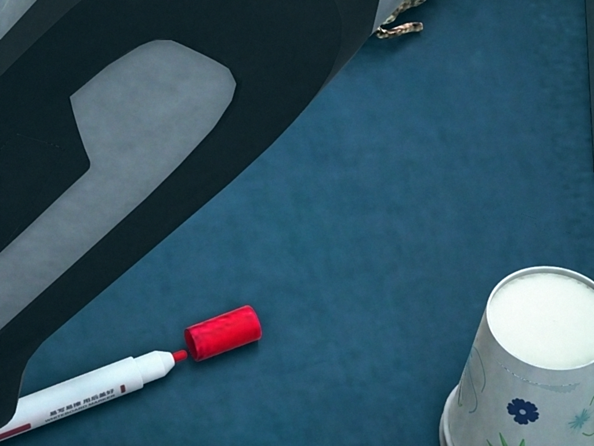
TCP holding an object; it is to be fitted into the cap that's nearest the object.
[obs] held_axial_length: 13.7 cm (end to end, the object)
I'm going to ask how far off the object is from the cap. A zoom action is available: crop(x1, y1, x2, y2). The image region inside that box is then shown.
crop(130, 290, 240, 400)
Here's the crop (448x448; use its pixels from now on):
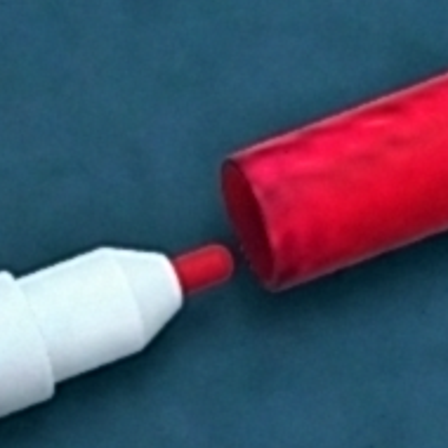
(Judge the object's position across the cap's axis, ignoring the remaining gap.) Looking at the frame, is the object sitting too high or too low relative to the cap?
Too low
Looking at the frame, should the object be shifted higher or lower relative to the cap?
Higher
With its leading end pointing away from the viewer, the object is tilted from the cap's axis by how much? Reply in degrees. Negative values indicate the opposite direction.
1
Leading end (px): x=230, y=258
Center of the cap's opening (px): x=248, y=225
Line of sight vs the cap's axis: 76 deg
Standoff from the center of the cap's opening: 3 mm
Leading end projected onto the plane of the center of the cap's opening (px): x=256, y=248
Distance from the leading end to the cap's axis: 3 mm
